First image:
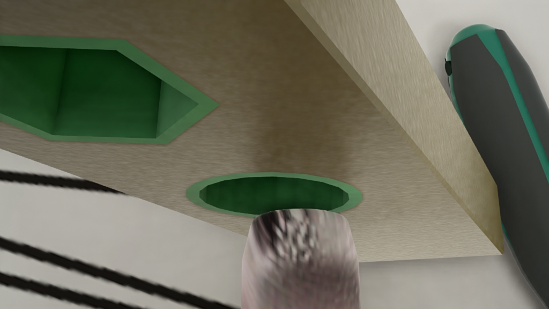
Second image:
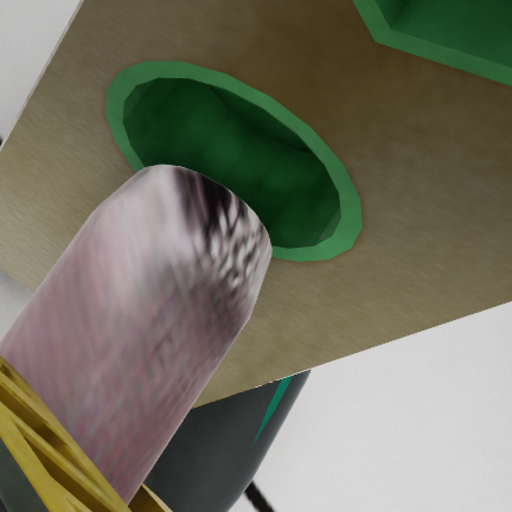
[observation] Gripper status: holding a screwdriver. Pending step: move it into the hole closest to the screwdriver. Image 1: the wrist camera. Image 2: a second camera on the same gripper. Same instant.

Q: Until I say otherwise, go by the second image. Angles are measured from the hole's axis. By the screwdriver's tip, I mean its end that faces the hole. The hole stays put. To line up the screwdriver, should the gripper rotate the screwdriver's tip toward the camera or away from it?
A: Rotate the tip 1.6° away from the camera.

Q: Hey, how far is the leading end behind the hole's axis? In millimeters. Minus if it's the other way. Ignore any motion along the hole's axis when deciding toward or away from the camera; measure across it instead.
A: 6.4

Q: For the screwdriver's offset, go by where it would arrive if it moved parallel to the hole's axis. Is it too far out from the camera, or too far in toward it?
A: Too far out from the camera, 6.4 mm.

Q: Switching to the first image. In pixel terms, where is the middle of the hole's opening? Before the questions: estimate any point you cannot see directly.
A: (274, 198)

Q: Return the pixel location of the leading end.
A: (299, 212)

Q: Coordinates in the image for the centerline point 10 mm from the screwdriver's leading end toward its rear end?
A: (300, 272)

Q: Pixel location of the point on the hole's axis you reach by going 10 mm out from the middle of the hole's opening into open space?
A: (272, 260)

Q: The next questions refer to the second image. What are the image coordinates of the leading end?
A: (210, 204)

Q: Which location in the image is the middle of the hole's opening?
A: (227, 167)

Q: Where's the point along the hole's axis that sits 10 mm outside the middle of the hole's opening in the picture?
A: (174, 245)

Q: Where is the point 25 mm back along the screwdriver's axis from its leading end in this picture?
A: (78, 399)

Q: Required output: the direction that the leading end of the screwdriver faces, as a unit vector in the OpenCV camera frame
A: [0.56, -0.79, 0.25]

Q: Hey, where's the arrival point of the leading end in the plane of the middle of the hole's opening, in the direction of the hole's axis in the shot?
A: (216, 197)

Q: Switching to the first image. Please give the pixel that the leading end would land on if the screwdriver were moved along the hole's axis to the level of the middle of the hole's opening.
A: (299, 206)
